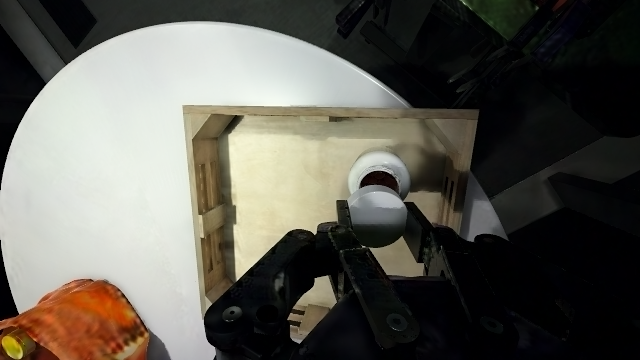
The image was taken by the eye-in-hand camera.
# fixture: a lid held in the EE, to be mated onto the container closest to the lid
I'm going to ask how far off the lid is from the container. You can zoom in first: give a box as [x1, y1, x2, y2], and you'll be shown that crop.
[300, 120, 430, 250]
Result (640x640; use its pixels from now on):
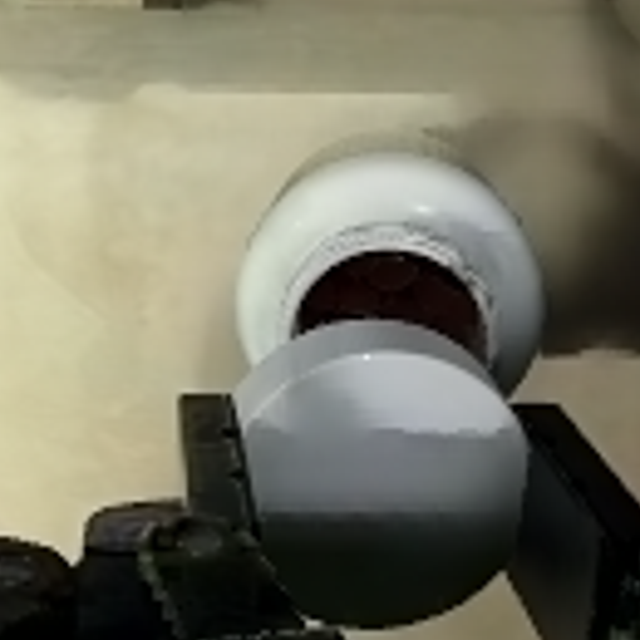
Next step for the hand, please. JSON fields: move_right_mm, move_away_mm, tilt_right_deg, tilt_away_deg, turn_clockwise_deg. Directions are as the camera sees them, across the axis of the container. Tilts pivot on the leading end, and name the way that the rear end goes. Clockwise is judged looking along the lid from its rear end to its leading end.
{"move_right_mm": 3.5, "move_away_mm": -5.1, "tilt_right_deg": -11, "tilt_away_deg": -7, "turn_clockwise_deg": 0}
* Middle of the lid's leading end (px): (362, 457)
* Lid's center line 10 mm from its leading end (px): (376, 493)
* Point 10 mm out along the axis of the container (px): (387, 357)
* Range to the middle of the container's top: 21.1 cm
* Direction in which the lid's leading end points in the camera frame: [0.02, -0.32, 0.95]
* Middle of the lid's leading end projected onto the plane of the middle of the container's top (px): (365, 371)
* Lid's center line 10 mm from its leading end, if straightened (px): (361, 484)
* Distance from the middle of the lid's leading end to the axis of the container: 6.2 mm
